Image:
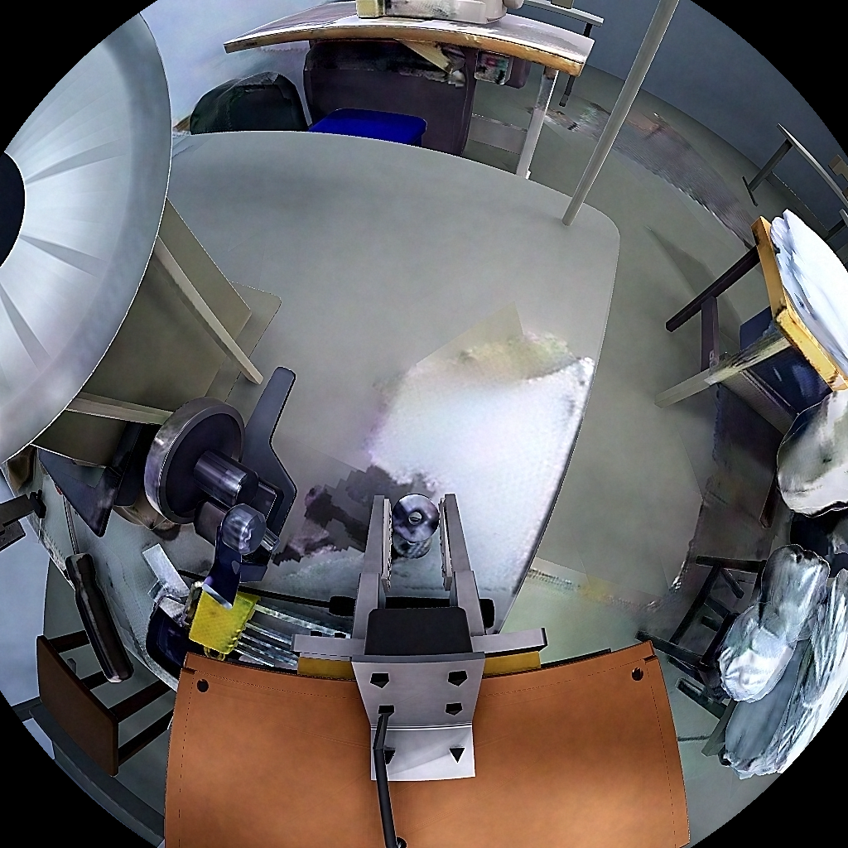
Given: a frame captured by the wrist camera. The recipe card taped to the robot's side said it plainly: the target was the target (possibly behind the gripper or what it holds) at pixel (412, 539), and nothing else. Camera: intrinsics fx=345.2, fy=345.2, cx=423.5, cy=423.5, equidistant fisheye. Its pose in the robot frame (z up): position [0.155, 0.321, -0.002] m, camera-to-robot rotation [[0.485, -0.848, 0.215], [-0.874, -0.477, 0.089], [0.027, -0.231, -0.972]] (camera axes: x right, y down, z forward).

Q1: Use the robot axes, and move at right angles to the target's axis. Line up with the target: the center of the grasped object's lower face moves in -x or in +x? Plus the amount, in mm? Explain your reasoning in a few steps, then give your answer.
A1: Move right ≈ -1.6 mm, along [0.48, -0.87, 0.00]
Move down in the image ≈ 14.0 mm, along [-0.87, -0.48, 0.00]
x: -1.6 × 0.48 + 14.0 × -0.87 = -12.9 mm
Answer: 12.9 mm -x
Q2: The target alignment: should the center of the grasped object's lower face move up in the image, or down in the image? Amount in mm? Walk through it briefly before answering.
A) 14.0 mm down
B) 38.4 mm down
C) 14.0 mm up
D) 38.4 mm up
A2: Leading end at (415, 516), target at (412, 539)
Gap along the axis ≈ 23.2 mm
Pushed straight on, it lands at (415, 514)
Its miss has a component of 25.2 px up in the image
Scale that way ≈ 1.8 px/mm
Offset = 25.2 / 1.8 = 14.0 mm
Answer: A
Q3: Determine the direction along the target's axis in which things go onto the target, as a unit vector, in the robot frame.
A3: [0.00, 0.00, -1.00]
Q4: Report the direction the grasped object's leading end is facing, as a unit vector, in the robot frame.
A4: [0.08, 0.05, -1.00]
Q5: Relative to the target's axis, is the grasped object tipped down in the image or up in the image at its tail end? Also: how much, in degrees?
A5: 5° down
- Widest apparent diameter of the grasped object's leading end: 46 px
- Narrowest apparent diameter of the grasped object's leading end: 44 px
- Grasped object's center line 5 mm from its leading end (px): (415, 517)
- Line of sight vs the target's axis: 6°
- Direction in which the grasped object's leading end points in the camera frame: [-0.03, 0.14, 0.99]
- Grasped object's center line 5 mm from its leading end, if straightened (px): (415, 516)
